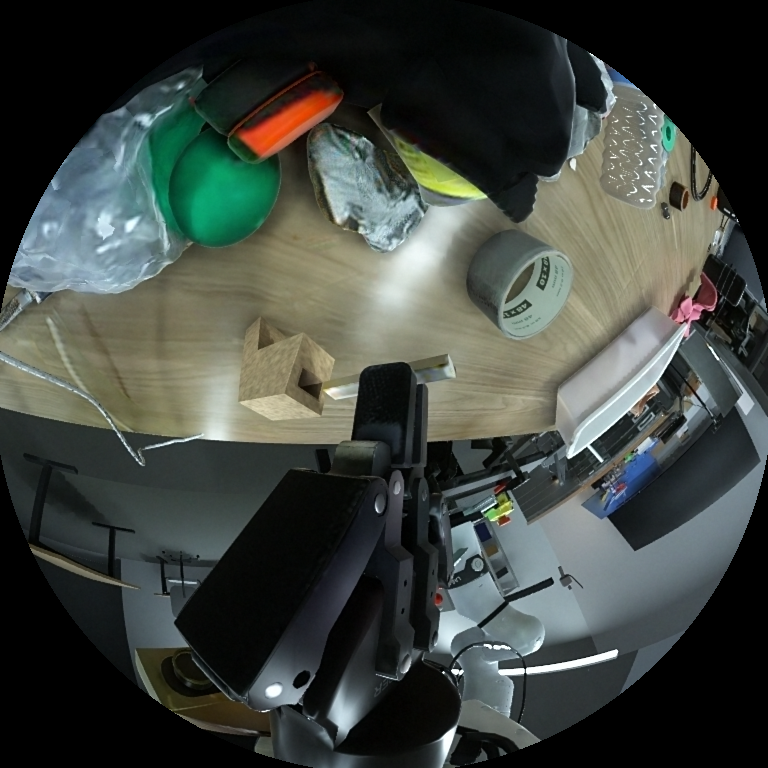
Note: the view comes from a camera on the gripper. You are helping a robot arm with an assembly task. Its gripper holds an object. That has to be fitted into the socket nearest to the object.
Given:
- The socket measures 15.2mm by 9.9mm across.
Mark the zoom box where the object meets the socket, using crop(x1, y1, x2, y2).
crop(280, 340, 380, 440)
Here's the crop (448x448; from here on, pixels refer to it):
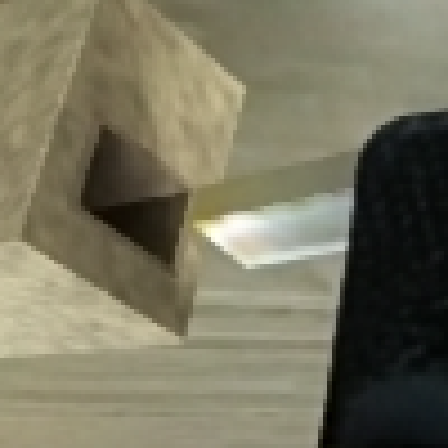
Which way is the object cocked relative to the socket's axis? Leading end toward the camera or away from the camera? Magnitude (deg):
toward, 3°
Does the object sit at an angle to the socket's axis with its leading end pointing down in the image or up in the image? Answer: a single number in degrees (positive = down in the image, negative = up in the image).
2
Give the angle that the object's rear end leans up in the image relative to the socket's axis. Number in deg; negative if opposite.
2
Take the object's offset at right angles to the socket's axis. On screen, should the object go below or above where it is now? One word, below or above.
above
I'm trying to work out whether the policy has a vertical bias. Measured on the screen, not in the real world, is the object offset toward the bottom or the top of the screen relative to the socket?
Bottom
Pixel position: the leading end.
[218, 229]
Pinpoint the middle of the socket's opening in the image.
[137, 197]
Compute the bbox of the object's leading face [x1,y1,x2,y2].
[186, 187, 249, 271]
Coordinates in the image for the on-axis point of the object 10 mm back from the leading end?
[297, 212]
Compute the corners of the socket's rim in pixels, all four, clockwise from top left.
[101, 123], [191, 190], [171, 268], [77, 205]
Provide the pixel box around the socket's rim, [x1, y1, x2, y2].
[77, 123, 191, 268]
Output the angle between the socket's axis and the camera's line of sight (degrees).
46°
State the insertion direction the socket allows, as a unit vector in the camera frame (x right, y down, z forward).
[-0.87, 0.13, 0.48]
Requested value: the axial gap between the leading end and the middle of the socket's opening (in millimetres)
11.5 mm
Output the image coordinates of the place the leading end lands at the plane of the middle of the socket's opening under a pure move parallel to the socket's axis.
[140, 242]
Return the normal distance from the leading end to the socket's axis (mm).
4.9 mm
